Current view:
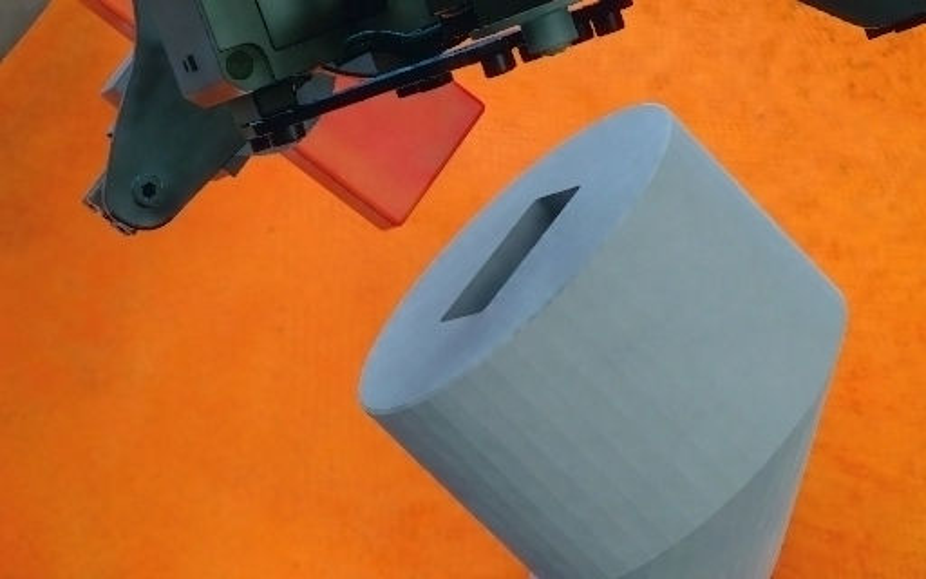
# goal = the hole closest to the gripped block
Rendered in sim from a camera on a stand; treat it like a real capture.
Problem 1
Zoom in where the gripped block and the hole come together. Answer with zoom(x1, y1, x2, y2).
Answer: zoom(310, 0, 690, 380)
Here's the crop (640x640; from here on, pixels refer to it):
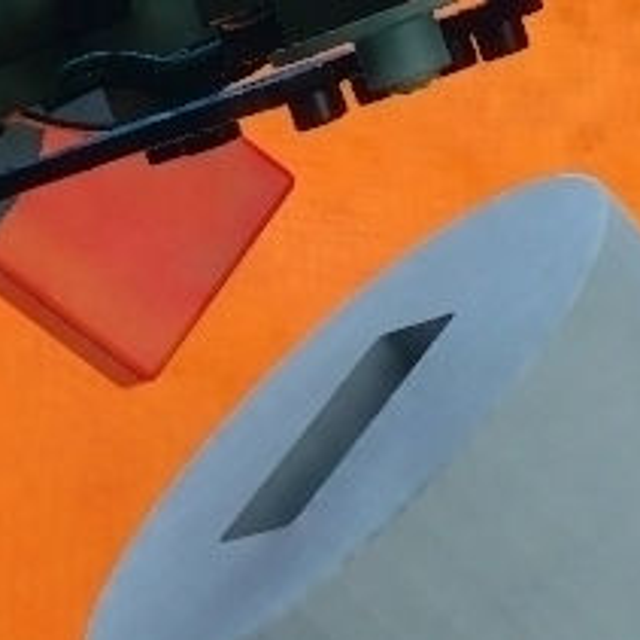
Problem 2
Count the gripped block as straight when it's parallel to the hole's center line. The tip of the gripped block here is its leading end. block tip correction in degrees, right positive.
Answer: -8
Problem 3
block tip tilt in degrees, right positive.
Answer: 8
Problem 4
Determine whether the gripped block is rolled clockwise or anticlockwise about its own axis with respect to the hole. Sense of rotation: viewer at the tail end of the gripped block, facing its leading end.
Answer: clockwise
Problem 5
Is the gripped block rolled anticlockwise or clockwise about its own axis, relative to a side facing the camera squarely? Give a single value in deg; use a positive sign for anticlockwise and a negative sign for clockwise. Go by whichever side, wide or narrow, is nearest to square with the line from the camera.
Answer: 12
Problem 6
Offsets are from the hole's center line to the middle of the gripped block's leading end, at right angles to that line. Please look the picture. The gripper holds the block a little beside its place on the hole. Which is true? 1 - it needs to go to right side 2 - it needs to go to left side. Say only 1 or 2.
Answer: 2
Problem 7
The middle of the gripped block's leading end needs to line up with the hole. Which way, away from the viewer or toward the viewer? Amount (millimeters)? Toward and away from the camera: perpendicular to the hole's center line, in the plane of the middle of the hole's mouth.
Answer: 1 mm toward
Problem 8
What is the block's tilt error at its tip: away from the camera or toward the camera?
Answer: The tip is off by 6° toward the camera.
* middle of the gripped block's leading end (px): (213, 287)
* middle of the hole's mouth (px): (336, 427)
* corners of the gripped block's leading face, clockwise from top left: (272, 192), (303, 178), (152, 387), (126, 395)
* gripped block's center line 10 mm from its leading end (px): (144, 234)
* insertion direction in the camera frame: [0.68, 0.68, 0.26]
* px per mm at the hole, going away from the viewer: 2.3
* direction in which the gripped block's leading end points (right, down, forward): [0.79, 0.60, 0.16]
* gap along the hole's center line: 21 mm
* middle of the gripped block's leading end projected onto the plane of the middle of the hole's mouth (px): (341, 417)
